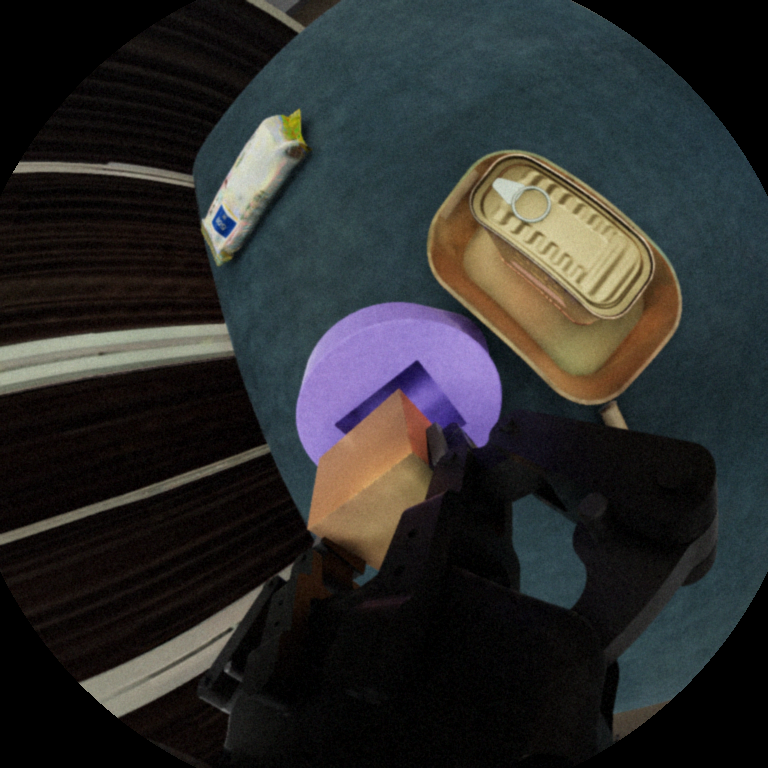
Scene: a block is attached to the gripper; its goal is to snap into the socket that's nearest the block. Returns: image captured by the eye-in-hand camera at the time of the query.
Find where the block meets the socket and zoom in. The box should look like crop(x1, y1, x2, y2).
crop(180, 250, 510, 580)
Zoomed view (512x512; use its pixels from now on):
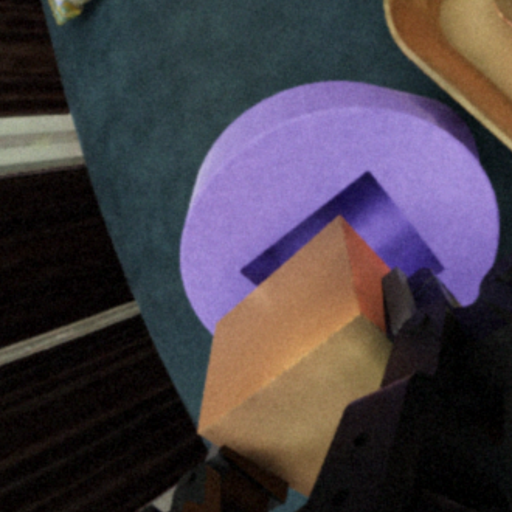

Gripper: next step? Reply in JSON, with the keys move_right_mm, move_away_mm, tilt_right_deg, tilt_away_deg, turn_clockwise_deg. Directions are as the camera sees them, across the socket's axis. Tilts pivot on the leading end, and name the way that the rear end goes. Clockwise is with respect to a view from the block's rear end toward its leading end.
{"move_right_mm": 10.5, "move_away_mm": -0.5, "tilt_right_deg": 0, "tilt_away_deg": 9, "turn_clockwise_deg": 3}

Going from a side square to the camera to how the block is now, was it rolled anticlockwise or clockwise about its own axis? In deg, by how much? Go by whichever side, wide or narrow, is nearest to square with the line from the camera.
anticlockwise, 33°

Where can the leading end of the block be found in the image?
[328, 320]

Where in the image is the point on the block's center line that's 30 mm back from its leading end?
[340, 381]

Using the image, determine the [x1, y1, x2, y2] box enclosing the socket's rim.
[237, 170, 447, 346]

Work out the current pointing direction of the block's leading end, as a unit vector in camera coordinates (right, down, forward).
[-0.08, -0.34, 0.94]

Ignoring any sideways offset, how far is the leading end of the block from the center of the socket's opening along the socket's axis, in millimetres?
22.8 mm

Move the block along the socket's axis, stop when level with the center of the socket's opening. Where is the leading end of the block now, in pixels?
[319, 277]
